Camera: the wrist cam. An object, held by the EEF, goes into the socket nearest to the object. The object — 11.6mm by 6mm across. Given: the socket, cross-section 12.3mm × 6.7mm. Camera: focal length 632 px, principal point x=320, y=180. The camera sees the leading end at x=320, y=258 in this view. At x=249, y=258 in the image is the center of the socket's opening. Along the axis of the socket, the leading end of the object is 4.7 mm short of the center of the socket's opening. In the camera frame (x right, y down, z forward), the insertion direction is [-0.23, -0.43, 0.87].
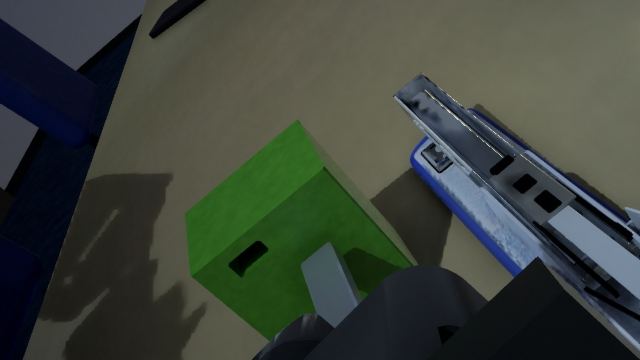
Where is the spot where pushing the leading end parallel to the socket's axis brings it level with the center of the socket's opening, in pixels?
x=316, y=250
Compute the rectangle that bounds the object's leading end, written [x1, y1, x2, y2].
[299, 240, 341, 276]
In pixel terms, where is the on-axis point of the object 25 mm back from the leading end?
x=341, y=311
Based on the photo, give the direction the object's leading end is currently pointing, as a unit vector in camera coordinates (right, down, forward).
[-0.22, -0.44, 0.87]
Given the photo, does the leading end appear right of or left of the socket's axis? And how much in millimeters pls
right, 20 mm
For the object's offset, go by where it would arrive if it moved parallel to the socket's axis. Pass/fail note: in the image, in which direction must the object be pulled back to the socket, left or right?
Left
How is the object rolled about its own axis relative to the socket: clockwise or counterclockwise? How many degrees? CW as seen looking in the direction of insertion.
counterclockwise, 1.2°
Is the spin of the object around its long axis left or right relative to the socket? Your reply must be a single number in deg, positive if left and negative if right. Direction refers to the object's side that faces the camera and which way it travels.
1.2
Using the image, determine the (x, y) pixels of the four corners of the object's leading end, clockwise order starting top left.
x=299, y=265, x=329, y=240, x=341, y=252, x=311, y=276
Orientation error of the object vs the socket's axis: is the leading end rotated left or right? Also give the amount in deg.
right, 0.9°
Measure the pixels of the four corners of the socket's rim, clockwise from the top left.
x=226, y=264, x=258, y=239, x=272, y=252, x=241, y=278
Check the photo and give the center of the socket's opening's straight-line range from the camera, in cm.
19.0 cm
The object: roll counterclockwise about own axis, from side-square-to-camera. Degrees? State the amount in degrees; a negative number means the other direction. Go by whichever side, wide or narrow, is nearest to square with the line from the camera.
21.0
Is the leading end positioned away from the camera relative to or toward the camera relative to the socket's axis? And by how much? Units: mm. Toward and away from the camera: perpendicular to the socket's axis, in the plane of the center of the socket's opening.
away, 5 mm
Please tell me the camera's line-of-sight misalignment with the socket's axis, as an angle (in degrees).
33.4°
